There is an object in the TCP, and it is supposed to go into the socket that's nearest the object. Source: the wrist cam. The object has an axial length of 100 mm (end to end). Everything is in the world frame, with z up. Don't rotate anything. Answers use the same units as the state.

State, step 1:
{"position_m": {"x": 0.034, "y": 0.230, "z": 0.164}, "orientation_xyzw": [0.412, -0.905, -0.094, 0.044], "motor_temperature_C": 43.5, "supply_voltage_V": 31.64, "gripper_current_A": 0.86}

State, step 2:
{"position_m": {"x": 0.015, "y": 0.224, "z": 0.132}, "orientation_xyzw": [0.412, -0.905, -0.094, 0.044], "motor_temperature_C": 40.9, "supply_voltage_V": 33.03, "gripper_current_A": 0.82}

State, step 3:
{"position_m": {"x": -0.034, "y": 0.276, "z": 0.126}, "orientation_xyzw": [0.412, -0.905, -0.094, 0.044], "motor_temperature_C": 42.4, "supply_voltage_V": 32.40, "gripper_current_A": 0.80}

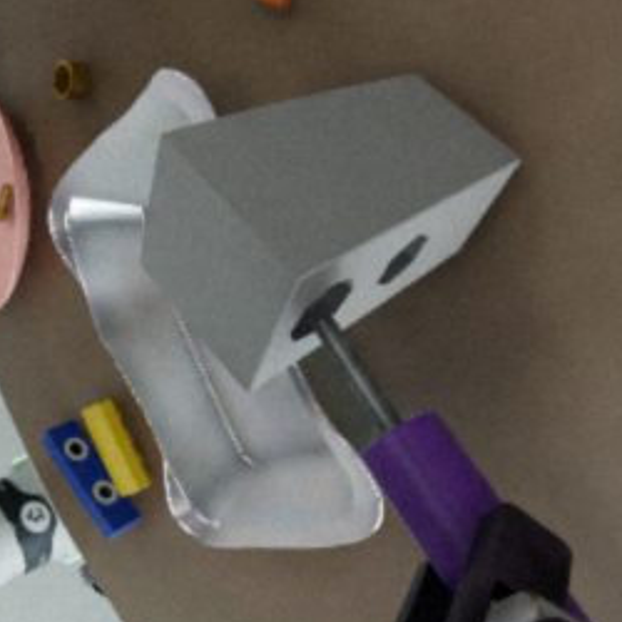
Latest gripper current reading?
0.80 A
